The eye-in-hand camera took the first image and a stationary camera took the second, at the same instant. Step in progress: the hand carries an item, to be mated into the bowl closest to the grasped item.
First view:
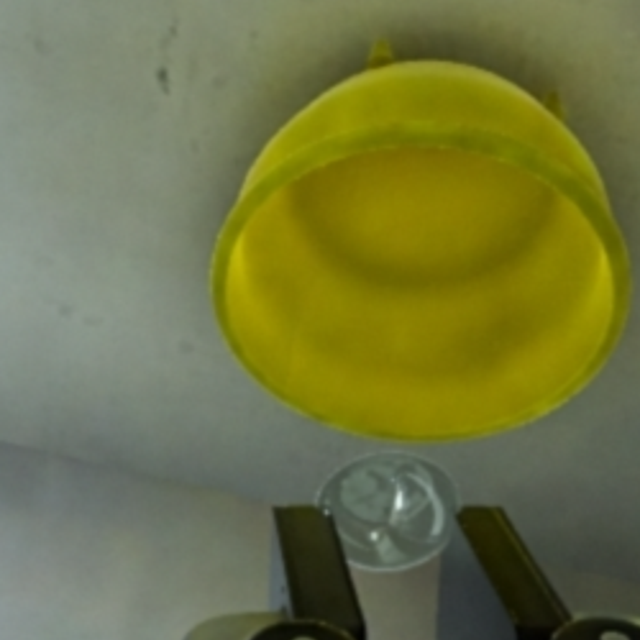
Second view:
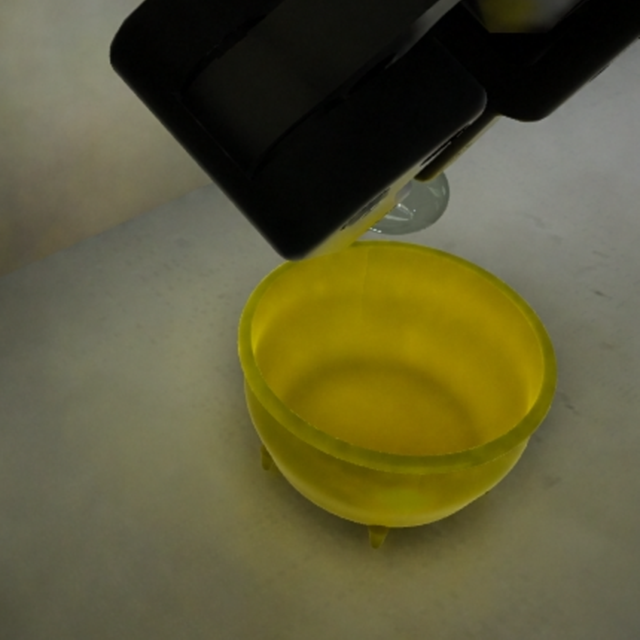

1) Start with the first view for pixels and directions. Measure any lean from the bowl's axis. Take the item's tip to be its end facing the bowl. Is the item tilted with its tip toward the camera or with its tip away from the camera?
It's tilted 2° with its tip away from the camera.
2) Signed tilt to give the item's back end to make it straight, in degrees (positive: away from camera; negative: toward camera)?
+2°
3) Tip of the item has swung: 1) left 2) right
1
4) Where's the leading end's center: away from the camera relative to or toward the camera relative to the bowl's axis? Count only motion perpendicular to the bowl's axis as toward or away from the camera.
away
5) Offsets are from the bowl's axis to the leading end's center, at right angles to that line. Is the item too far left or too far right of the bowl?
left
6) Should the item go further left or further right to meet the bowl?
right
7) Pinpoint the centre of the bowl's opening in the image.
[413, 306]
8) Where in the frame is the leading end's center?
[385, 491]
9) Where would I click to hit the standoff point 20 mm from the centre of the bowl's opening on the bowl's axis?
[405, 407]
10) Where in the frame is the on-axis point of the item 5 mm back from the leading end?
[389, 520]
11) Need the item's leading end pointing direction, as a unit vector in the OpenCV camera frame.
[-0.01, -0.71, 0.71]
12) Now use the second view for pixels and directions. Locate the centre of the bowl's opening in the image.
[394, 340]
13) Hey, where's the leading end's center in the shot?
[390, 203]
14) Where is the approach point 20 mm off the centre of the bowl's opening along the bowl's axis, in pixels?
[406, 263]
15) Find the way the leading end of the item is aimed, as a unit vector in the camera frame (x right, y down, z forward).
[0.17, 0.65, 0.74]
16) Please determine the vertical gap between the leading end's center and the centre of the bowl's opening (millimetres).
30
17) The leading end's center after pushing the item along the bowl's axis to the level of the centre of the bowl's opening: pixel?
[373, 320]
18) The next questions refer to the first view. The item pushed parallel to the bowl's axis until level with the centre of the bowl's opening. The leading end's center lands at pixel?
[398, 336]
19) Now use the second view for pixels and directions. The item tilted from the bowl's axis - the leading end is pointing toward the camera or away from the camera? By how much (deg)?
10 degrees away
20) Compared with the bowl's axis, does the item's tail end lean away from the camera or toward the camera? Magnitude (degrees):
10 degrees toward
